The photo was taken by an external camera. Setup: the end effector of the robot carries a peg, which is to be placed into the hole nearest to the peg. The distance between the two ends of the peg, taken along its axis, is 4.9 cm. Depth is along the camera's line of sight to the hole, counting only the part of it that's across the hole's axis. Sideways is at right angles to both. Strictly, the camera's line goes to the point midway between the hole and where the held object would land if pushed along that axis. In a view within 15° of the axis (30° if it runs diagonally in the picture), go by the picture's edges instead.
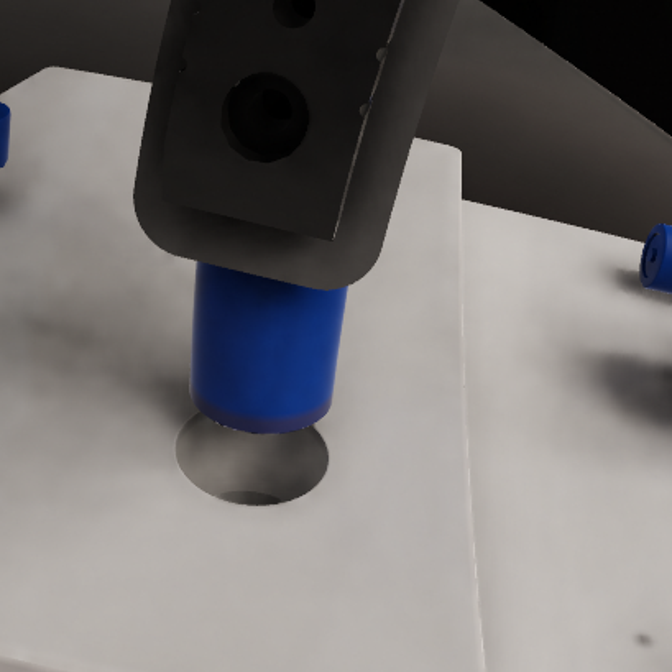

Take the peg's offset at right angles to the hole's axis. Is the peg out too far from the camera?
Yes

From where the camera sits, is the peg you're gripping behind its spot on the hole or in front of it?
Behind

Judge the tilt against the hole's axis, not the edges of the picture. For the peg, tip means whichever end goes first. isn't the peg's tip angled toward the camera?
yes

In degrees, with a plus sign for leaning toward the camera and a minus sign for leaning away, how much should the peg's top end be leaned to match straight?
+5°

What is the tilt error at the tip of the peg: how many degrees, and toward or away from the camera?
5° toward the camera
